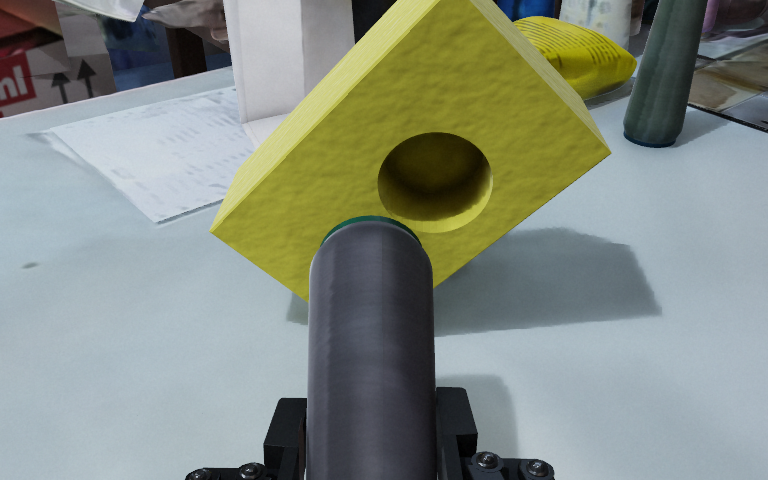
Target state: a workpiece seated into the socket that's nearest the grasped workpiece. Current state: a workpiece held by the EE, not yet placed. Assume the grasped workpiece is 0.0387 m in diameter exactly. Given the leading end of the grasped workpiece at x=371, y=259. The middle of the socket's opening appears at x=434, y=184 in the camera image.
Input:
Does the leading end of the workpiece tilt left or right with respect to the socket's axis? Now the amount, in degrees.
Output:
Left, 3.0°
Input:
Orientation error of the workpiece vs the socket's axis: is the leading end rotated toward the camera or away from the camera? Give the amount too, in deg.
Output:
Toward, 1.4°
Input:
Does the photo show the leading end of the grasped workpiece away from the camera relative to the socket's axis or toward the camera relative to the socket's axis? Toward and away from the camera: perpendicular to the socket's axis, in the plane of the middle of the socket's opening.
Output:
Away
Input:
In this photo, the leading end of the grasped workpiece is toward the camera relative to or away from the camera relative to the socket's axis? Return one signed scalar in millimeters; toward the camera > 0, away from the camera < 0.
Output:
-7.8
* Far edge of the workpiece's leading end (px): x=371, y=299
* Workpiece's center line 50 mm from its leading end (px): x=371, y=374
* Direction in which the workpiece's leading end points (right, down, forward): [-0.02, -0.58, 0.81]
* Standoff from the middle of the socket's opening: 36.0 mm
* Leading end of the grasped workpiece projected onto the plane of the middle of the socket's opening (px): x=376, y=202
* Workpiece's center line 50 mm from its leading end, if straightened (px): x=361, y=371
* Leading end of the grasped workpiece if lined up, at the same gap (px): x=438, y=240
